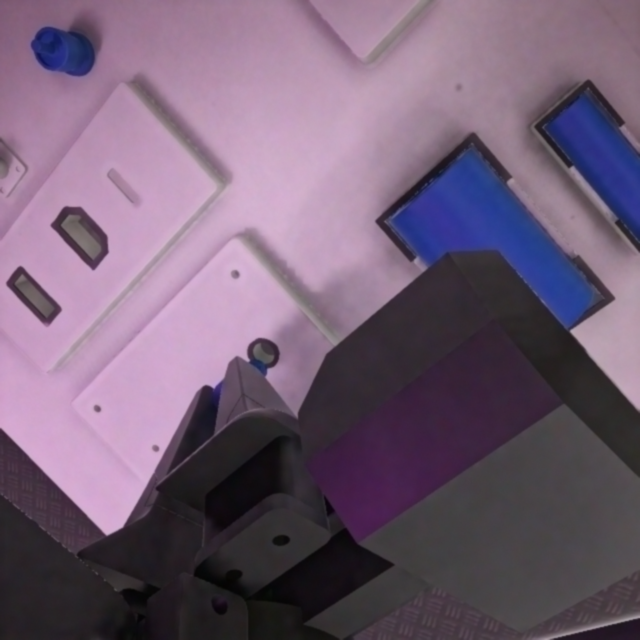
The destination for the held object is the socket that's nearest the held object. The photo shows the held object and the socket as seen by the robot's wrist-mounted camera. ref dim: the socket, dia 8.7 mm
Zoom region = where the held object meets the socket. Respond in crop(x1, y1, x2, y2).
crop(200, 290, 300, 390)
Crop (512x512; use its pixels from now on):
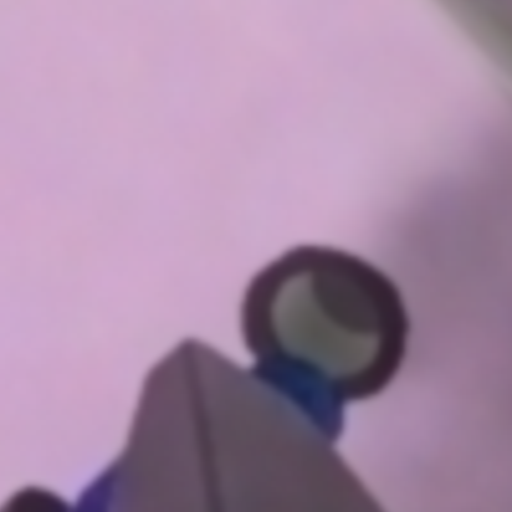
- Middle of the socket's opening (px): (324, 326)
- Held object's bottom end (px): (290, 406)
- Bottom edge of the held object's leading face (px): (292, 460)
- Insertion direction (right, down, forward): [0.22, -0.30, 0.93]
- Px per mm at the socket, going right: 12.8
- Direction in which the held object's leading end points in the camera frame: [0.21, -0.27, 0.94]
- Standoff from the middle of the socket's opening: 8.5 mm
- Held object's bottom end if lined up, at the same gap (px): (286, 368)
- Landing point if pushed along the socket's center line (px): (328, 363)

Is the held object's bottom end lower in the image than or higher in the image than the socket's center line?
Lower

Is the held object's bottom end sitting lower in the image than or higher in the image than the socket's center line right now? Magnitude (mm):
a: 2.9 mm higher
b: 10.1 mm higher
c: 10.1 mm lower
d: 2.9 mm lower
d

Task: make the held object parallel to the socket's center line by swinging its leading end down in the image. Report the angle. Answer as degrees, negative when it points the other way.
-1
